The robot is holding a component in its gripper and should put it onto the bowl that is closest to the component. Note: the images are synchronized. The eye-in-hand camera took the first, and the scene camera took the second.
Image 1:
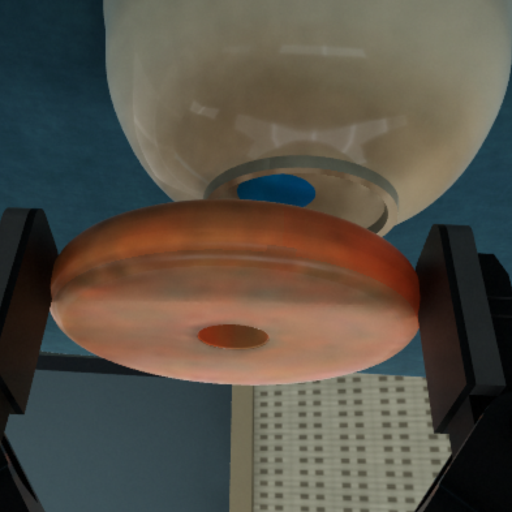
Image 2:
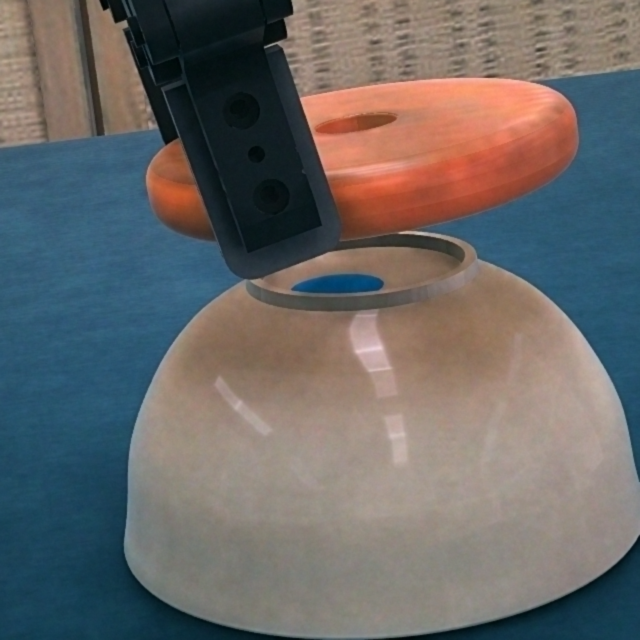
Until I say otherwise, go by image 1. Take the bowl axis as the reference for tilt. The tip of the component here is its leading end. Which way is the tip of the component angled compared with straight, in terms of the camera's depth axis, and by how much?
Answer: Away from the camera, 4°
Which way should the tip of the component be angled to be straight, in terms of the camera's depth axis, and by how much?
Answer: Toward the camera, 4°
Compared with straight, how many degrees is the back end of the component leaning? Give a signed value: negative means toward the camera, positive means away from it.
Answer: -4°
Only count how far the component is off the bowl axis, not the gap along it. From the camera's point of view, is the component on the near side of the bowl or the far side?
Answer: The near side.
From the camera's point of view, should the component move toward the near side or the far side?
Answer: Toward the far side.
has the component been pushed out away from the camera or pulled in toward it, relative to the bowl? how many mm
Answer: pulled in toward the camera, 0.9 mm
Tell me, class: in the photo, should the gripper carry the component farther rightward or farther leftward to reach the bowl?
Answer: It should carry it farther rightward.
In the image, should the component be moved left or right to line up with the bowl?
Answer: Right
